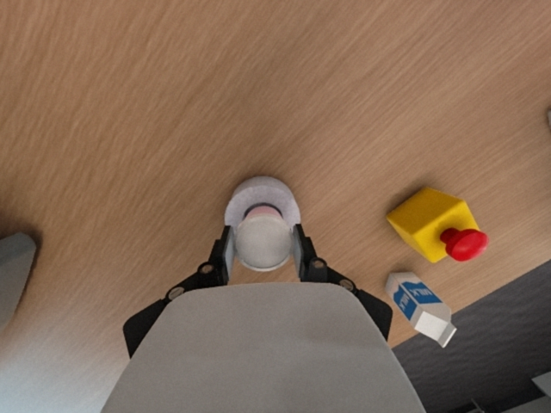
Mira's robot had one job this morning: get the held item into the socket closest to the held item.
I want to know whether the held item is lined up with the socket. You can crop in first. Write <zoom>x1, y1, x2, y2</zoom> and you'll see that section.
<zoom>220, 170, 320, 270</zoom>
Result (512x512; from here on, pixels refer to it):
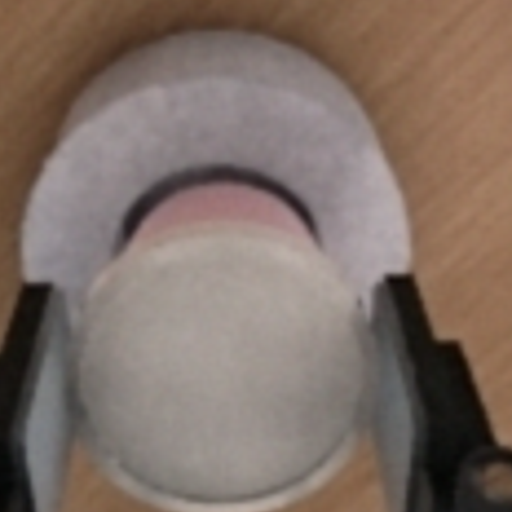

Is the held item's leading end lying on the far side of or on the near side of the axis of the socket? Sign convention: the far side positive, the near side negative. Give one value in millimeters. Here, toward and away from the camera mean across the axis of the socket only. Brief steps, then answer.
Leading end at [222, 274], socket at [218, 262]
Gap along the axis ≈ 6.2 mm
Pushed straight in, it lands at [222, 261]
Its miss has a component of 0.5 px to the near side
Scale that way ≈ 3.72 px/mm
Offset = 0.5 / 3.72 = 0.1 mm
Answer: -0.1

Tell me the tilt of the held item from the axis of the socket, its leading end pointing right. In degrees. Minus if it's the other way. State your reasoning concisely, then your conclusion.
Leading end at [222, 274]
50 mm back along its center line: [223, 383]
If it were straight, that would be at [223, 413]
The difference has a component of 0.5 px left
At about 5.63 px/mm, that's 0.5 / 5.63 = 0.1 mm
Its rear end leans asin(0.1 / 50) = 0° that way
Answer: 0

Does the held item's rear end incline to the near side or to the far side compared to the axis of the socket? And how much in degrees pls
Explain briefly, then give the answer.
If it were straight, the held item would be seen about 30° from end-on
It's seen about 23° from end-on
Its rear end leans 30 - 23 = 7° to the near side, so its leading end points to the far side
Answer: near side, 7°
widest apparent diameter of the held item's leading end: 193 px
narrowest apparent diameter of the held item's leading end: 177 px
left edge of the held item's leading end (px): [125, 275]
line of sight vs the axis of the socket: 29°
